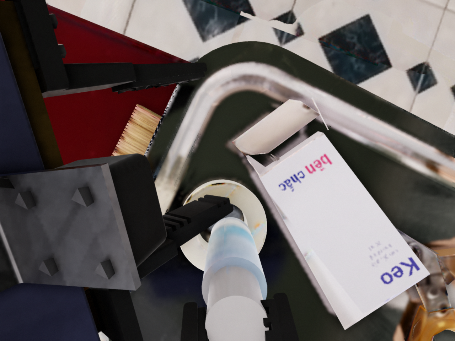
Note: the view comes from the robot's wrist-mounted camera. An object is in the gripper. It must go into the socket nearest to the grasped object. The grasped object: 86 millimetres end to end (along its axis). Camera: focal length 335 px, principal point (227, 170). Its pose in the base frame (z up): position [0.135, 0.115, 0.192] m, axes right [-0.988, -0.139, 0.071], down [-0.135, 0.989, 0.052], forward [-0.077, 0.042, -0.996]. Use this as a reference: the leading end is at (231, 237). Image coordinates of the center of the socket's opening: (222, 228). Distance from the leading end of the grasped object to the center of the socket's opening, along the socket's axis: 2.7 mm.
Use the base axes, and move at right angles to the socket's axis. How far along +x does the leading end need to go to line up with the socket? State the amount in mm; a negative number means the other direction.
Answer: +4.8
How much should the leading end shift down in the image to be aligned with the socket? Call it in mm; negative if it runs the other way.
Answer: -4.0
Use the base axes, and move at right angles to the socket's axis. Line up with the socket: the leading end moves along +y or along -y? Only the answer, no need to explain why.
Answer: -y
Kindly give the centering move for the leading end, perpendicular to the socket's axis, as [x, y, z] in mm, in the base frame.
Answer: [4.8, -3.3, 0.0]
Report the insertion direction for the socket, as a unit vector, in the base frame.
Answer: [0.00, 0.00, -1.00]
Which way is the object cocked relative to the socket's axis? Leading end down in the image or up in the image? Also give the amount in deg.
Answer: 1° up
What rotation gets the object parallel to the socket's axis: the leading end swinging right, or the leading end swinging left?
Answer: Left
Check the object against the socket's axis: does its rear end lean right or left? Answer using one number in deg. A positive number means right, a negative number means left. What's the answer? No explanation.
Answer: -4
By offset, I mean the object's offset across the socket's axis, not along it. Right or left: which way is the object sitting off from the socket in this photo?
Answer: right
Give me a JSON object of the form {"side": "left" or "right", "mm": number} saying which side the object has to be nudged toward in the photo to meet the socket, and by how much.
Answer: {"side": "left", "mm": 4.3}
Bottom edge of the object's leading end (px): (231, 257)
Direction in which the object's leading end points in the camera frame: [-0.01, -0.07, 1.00]
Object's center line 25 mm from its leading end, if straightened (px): (235, 251)
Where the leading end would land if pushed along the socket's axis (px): (230, 236)
